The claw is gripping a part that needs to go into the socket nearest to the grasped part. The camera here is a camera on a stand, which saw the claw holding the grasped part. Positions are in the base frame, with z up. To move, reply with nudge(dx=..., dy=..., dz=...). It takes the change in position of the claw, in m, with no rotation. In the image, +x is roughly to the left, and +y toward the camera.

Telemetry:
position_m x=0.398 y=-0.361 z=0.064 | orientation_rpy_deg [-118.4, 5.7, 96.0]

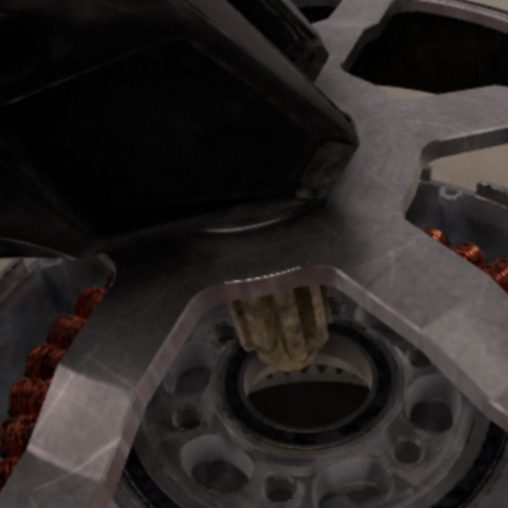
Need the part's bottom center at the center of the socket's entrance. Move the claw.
nudge(dx=-0.002, dy=0.002, dz=-0.003)
